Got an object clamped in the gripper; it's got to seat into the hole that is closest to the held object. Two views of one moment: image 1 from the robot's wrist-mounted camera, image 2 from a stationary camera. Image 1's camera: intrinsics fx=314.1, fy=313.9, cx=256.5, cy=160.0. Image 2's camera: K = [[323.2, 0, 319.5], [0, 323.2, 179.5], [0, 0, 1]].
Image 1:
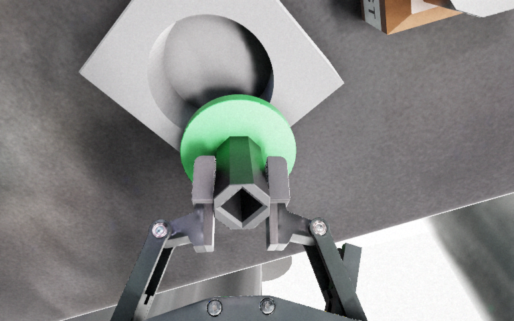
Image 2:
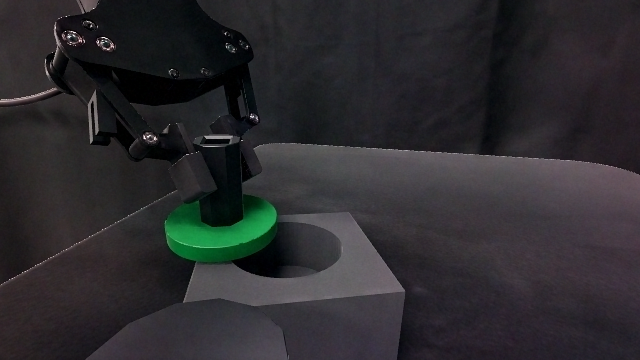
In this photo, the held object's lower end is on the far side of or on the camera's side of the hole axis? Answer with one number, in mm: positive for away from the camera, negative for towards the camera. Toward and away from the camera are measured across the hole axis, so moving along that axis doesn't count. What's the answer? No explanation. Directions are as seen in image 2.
13.7

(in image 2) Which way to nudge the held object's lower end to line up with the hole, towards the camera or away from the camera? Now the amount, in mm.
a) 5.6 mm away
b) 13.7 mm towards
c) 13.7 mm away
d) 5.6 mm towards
b

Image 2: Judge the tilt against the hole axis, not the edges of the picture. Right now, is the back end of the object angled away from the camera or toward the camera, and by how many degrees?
Toward the camera, 6 degrees

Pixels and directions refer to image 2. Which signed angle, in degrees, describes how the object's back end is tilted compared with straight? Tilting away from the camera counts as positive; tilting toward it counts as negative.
-6°
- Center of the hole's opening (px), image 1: (211, 82)
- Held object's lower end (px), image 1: (238, 148)
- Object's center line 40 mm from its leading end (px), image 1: (241, 195)
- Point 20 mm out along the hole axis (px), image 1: (204, 99)
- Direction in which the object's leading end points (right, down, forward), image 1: [-0.08, -0.48, 0.87]
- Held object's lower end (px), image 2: (224, 229)
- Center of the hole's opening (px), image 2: (286, 245)
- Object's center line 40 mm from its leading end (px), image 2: (218, 156)
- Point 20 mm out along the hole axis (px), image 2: (286, 208)
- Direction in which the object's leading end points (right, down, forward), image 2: [-0.05, 0.92, 0.39]
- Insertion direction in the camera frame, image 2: [-0.03, 0.96, 0.29]
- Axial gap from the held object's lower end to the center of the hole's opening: 4.0 mm
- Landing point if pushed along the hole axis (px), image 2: (224, 236)
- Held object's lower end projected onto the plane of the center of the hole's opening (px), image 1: (239, 144)
